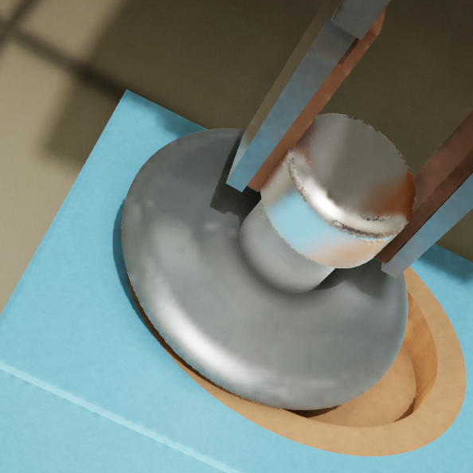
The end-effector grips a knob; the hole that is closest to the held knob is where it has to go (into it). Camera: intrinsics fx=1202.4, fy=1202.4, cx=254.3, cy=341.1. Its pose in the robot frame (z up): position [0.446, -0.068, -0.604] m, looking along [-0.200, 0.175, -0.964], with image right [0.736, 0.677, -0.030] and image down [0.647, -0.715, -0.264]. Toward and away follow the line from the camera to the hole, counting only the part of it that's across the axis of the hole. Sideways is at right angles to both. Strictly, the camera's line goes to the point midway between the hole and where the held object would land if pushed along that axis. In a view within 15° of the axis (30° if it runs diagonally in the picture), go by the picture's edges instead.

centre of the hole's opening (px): (302, 305)
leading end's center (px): (269, 265)
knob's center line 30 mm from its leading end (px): (336, 192)
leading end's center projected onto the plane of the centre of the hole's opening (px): (251, 294)
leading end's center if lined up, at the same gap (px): (320, 276)
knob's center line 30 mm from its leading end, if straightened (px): (331, 161)
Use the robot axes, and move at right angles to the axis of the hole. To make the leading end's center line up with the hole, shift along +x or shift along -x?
+x
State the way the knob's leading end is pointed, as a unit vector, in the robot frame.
[-0.20, -0.47, -0.86]
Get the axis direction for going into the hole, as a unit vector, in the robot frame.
[0.00, -0.65, -0.76]
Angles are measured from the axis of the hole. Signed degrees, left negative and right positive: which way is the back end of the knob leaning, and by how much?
+8°
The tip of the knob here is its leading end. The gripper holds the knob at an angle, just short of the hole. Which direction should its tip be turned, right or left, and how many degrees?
Right, 8 degrees
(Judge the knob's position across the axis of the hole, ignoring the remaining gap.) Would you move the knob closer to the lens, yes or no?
No
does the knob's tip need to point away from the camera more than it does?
no
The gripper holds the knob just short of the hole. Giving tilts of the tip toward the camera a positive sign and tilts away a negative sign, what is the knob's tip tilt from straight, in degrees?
-14°
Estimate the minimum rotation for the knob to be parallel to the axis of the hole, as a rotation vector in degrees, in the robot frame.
[-11, -9, 8]
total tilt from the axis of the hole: 16°
